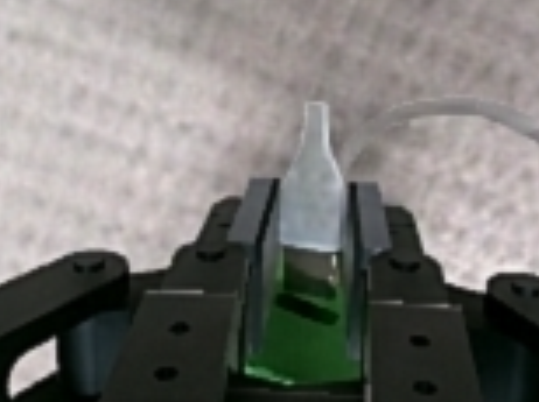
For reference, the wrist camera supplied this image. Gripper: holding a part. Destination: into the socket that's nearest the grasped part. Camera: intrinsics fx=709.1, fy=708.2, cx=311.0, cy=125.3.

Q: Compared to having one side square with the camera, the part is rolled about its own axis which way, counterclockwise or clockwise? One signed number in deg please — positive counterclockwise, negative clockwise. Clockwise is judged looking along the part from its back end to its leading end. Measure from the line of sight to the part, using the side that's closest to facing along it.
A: -19
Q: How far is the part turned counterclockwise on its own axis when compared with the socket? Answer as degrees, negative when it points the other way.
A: -5
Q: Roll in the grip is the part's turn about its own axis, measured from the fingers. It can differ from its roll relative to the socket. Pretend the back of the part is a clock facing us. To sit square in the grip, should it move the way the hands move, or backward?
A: It should move backward, 18°.
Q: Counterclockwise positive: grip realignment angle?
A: +18°
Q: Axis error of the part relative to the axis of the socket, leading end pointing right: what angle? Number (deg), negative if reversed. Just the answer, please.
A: 14
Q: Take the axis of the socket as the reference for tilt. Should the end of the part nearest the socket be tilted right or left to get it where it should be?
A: left
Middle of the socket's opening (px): (305, 308)
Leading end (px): (310, 293)
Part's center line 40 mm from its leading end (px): (315, 122)
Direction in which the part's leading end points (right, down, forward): [-0.03, 0.98, 0.20]
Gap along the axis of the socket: 5.0 mm
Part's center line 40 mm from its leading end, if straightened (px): (359, 129)
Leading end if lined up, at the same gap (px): (310, 289)
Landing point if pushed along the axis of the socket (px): (304, 312)
